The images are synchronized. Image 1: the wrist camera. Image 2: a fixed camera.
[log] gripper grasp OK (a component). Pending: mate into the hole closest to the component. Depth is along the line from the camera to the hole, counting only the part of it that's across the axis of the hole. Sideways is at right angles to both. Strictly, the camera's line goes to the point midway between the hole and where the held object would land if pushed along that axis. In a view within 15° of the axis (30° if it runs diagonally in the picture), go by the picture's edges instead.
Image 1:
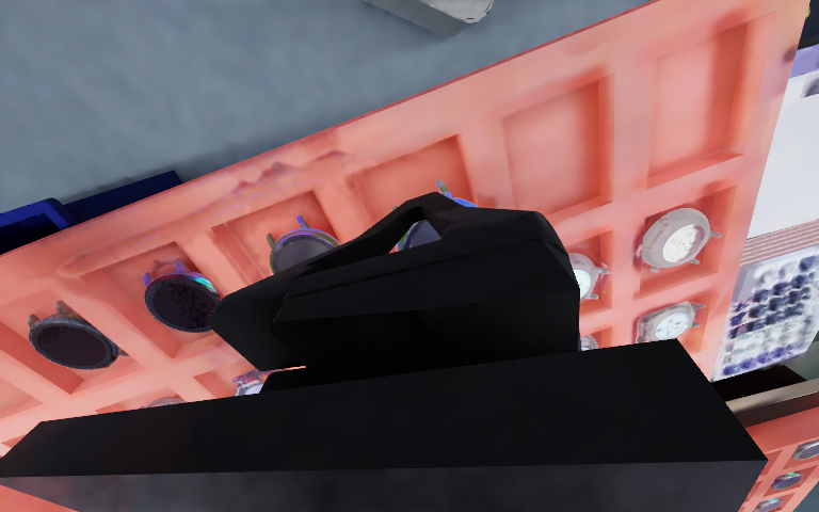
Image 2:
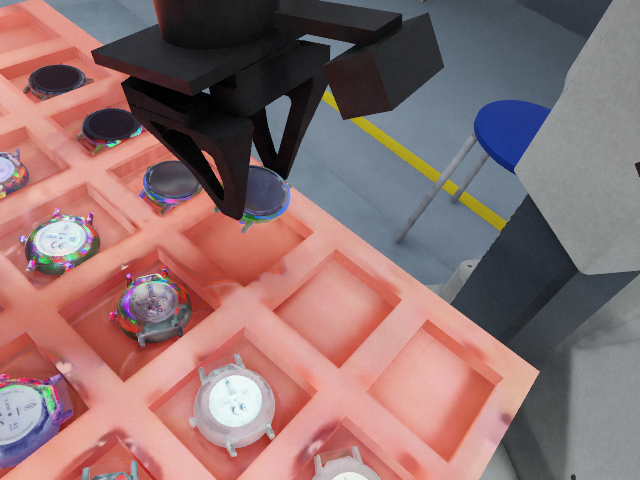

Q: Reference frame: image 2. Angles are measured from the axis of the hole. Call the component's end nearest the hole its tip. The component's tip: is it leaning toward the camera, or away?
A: away
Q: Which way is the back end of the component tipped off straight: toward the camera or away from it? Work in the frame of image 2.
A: The back end is tipped toward the camera.
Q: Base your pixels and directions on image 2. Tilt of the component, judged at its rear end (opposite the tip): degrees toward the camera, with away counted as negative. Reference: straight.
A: 5°
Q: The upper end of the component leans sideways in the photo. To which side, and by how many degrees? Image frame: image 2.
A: Right, 5°
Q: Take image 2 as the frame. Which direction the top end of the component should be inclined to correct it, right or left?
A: It should be inclined to the left.
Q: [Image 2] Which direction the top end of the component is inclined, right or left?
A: It is inclined to the right.
